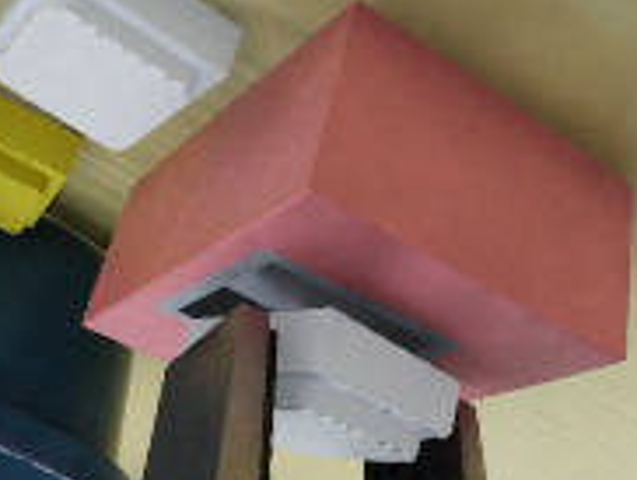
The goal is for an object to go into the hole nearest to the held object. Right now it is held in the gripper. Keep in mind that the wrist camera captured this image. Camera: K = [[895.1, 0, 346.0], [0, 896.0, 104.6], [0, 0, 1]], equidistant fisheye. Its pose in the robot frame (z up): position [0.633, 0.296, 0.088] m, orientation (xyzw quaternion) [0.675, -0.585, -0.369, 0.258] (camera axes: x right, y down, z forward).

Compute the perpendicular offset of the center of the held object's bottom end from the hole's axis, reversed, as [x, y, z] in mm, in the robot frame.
[-3.8, 4.7, 0.0]

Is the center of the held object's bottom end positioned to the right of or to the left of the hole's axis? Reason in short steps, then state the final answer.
Leading end at (325, 352), hole at (302, 328)
Gap along the axis ≈ 4.7 mm
Pushed straight in, it lands at (331, 325)
Its miss has a component of 27.2 px to the right
Scale that way ≈ 6.21 px/mm
Offset = 27.2 / 6.21 = 4.4 mm
Answer: right

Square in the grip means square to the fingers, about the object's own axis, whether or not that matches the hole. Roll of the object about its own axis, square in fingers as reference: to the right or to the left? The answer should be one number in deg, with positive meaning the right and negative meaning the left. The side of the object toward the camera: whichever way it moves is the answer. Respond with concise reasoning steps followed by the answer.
Across its leading end, its midline runs from (254, 313) to (386, 384)
Square in the fingers, that would run from (242, 315) to (399, 383)
So it's rolled about 12° to the right
Answer: 12

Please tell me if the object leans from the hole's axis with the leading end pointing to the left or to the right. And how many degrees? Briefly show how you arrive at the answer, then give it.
Leading end at (325, 352)
10 mm back along its center line: (310, 411)
If it were straight, that would be at (311, 410)
The difference has a component of 1.0 px to the left
At about 6.56 px/mm, that's 1.0 / 6.56 = 0.2 mm
Its tail end leans asin(0.2 / 10) = 1° that way, so its leading end points to the right
Answer: 1° right

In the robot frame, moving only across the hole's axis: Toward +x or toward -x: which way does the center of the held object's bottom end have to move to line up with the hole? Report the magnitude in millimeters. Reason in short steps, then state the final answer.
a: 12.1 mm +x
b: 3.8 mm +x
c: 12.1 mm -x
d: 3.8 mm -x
Move to the right ≈ -4.4 mm, along [-0.07, -1.00, 0.00]
Move away from the viewer ≈ 4.1 mm, along [-1.00, 0.07, 0.00]
x: -4.4 × -0.07 + 4.1 × -1.0 = -3.8 mm
Answer: d

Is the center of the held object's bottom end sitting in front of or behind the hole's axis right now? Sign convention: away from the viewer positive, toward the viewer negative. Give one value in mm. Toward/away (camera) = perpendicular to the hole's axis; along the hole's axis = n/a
-4.1

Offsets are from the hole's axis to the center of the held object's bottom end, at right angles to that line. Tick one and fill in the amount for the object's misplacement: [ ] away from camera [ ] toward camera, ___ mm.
Toward camera, 4.1 mm

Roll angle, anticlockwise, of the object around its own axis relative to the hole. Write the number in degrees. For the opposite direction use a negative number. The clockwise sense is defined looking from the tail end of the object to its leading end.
-13

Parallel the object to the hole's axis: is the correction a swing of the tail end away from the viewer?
no

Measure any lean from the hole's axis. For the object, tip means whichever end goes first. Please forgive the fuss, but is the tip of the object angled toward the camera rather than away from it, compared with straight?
Yes

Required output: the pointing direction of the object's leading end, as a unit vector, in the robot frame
[0.07, -0.02, -1.00]
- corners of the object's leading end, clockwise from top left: (190, 318), (331, 306), (461, 382), (319, 386)
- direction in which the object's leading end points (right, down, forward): [0.22, -0.82, 0.53]
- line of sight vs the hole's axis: 68°
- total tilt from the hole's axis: 4°
